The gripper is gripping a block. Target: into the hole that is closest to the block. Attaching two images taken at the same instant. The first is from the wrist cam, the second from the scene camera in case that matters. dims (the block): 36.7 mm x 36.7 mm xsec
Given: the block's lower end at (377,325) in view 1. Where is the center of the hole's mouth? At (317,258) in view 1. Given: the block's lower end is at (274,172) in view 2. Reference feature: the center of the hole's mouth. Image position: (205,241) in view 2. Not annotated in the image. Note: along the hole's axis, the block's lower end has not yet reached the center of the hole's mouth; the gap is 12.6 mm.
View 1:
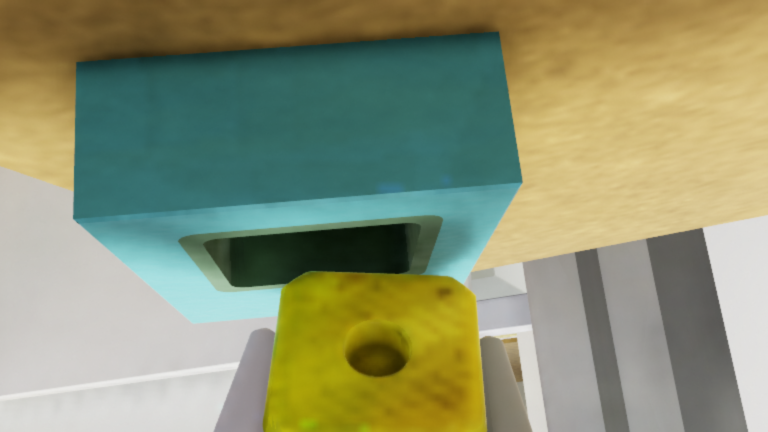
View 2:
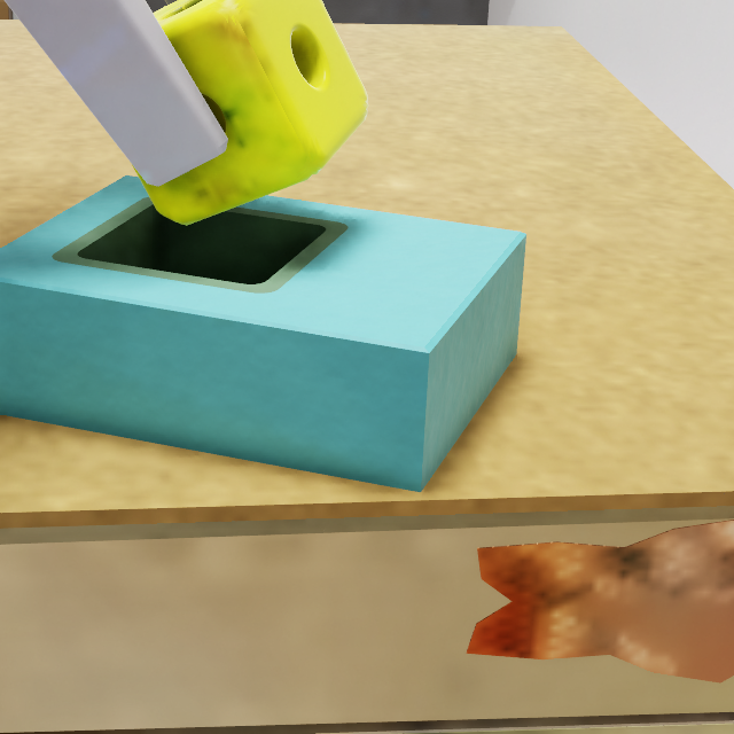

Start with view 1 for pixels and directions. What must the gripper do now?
Swing the block's tail end 7 degrees to the right and 28 degrees further from the camera, pivoting on its leading end. Move the block 10.8 mm to the left and 10.3 mm nearer to the camera. Then push it straight in.

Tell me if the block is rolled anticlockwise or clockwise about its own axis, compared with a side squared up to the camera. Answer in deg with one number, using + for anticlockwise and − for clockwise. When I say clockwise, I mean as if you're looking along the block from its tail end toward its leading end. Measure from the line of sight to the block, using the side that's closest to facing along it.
0

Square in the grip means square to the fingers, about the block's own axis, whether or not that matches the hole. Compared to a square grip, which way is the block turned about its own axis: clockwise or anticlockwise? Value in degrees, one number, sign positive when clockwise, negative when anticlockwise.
-1

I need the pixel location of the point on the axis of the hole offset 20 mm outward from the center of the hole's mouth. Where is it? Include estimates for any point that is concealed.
(325,360)

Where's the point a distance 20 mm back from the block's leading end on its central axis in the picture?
(374,411)

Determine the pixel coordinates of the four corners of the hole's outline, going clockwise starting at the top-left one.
(199,240), (422,221), (408,273), (233,288)

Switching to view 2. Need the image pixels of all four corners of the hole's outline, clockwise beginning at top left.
(70,256), (157,201), (330,226), (259,286)

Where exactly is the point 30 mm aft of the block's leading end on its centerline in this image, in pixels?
(204,36)

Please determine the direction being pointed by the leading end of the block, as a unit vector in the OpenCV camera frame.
[0.44, 0.84, 0.32]

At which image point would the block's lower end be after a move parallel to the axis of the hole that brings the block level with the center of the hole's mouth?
(273,232)

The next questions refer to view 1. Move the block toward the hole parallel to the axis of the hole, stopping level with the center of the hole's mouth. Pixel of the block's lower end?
(371,266)
